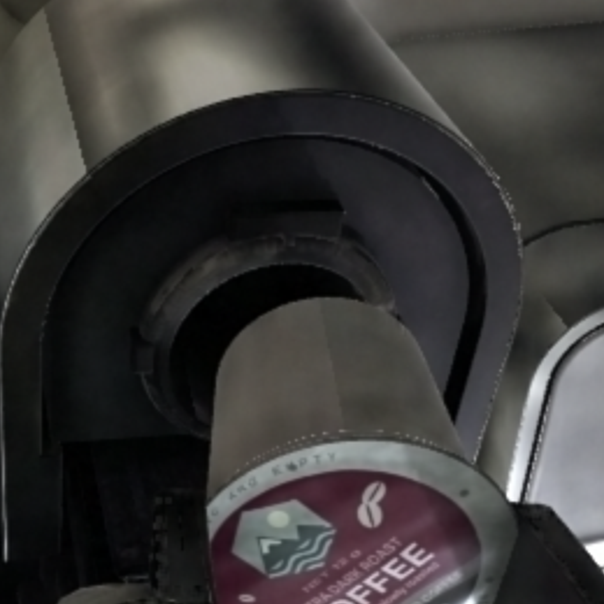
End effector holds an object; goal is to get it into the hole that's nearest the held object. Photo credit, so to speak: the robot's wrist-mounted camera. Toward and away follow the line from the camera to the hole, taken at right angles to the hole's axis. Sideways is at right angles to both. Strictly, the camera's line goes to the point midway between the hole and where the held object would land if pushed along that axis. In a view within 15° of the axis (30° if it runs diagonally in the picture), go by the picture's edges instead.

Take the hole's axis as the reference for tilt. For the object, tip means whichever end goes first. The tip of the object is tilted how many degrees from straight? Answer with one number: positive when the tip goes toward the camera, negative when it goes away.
-5°
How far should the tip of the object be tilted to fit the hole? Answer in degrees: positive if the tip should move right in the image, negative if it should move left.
-10°
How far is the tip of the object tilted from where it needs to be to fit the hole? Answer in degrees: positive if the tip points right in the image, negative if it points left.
+10°
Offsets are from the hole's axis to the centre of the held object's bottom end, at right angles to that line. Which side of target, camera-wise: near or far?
Near.
